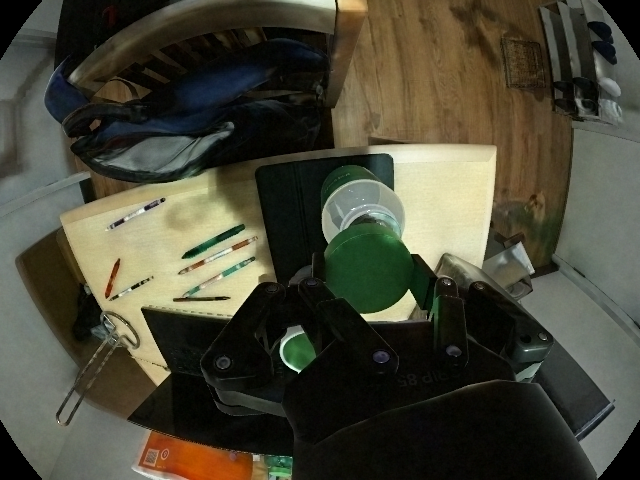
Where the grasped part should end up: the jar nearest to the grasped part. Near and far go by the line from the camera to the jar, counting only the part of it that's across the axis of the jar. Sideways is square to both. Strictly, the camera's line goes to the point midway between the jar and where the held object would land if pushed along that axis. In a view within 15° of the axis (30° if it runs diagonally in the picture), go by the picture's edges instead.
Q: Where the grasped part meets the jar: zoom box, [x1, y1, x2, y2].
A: [300, 150, 470, 320]
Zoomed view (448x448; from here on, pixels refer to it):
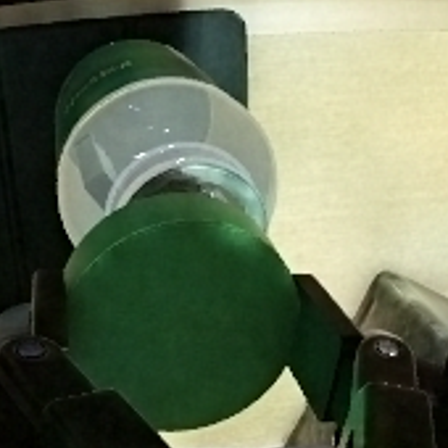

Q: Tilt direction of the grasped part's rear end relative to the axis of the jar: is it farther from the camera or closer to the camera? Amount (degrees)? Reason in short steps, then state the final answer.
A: Leading end at [173, 301]
10 mm back along its center line: [179, 319]
If it were straight, that would be at [179, 321]
The difference has a component of 2.0 px closer to the camera
At about 3.29 px/mm, that's 2.0 / 3.29 = 0.6 mm
Its rear end leans asin(0.6 / 10) = 3° that way, so its leading end points farther from the camera
=> 3 degrees closer
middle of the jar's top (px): [193, 239]
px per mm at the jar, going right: 3.2
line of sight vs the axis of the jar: 28 degrees
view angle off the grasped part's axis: 29 degrees
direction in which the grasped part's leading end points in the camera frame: [0.01, -0.37, 0.93]
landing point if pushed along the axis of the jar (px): [154, 247]
